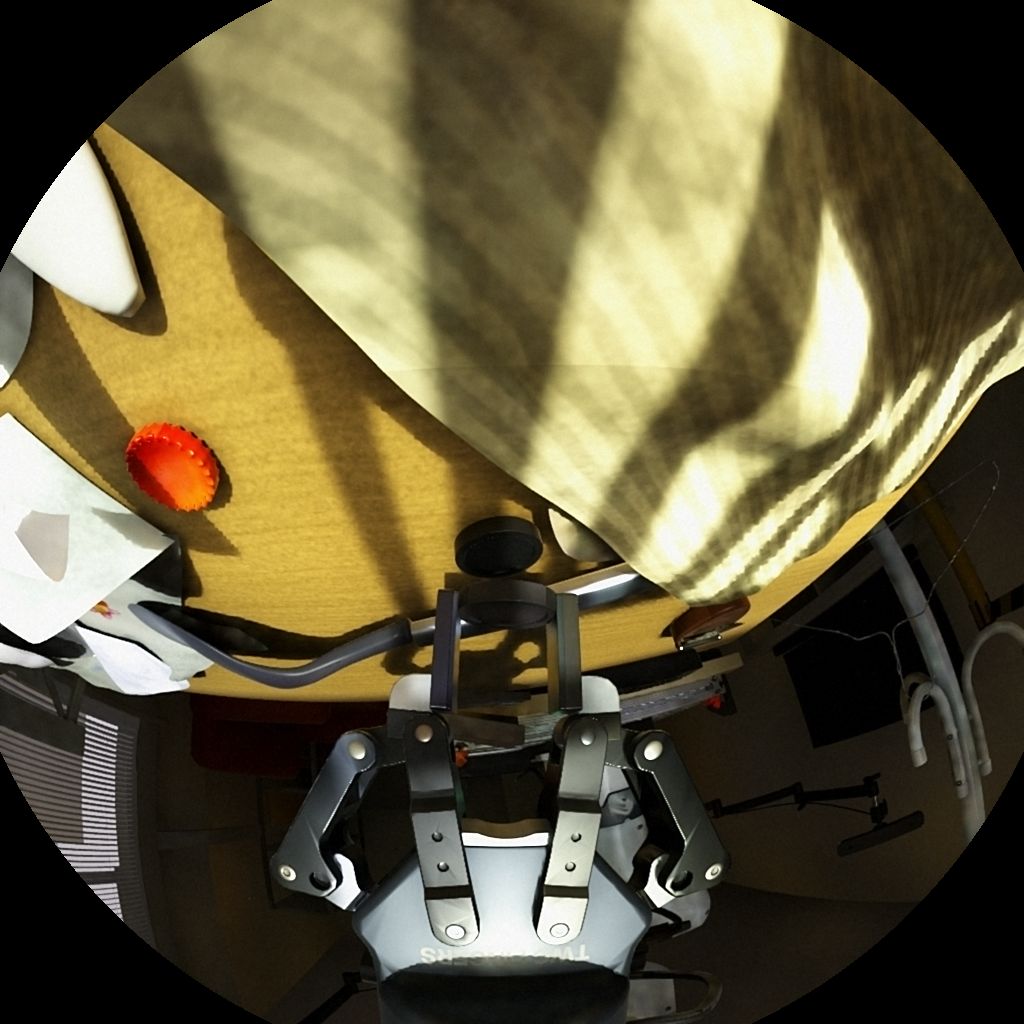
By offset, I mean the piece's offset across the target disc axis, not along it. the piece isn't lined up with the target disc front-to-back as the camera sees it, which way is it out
forward, toward the camera

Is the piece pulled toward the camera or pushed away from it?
pulled

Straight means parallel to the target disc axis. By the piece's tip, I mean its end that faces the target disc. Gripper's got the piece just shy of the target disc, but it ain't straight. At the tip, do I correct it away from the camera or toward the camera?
Away

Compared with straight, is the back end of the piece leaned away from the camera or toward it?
Away from the camera

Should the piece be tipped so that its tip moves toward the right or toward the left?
Its tip should move toward the left.

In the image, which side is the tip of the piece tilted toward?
Right
